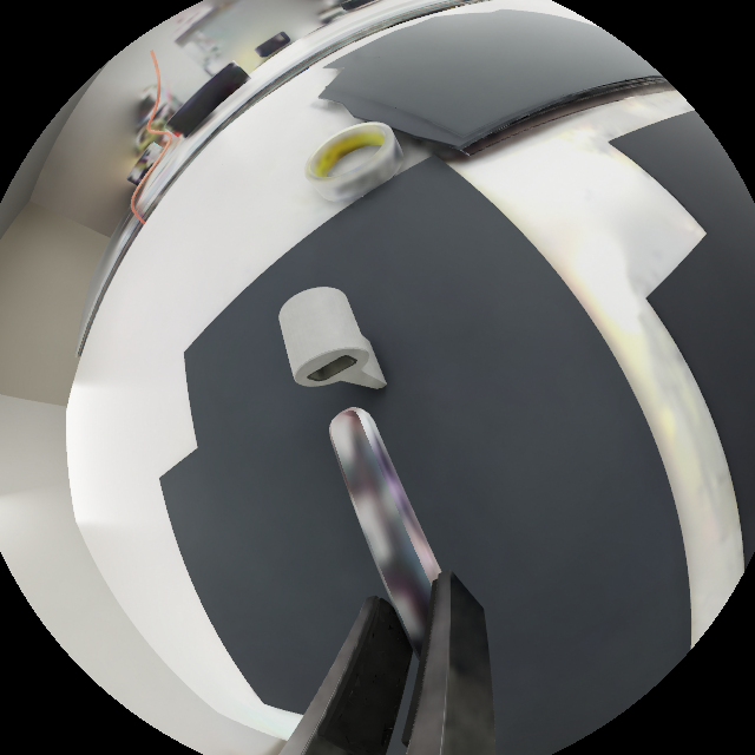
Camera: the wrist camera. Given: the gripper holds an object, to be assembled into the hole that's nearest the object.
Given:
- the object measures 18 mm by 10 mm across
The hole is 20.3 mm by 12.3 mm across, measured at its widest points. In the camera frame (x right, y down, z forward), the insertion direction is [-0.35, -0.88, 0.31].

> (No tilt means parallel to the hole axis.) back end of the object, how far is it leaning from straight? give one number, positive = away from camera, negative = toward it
-18.7°
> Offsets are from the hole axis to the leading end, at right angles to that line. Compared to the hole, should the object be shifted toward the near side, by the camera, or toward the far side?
Toward the far side, 7.3 mm.
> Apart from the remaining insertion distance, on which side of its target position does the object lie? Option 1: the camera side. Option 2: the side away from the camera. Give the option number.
1
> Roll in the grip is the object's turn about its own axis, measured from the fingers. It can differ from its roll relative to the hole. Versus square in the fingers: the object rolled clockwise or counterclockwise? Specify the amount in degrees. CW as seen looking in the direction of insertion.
clockwise, 1.6°
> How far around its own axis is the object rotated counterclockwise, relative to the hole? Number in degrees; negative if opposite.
-0.2
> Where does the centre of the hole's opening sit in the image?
[332, 369]
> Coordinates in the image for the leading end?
[346, 414]
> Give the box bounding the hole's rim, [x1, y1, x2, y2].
[311, 357, 354, 379]
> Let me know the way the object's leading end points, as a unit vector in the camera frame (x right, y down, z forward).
[-0.35, -0.72, 0.59]
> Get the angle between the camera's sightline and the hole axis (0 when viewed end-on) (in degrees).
67.2°
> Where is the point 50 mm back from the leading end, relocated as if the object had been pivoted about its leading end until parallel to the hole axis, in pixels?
[388, 527]
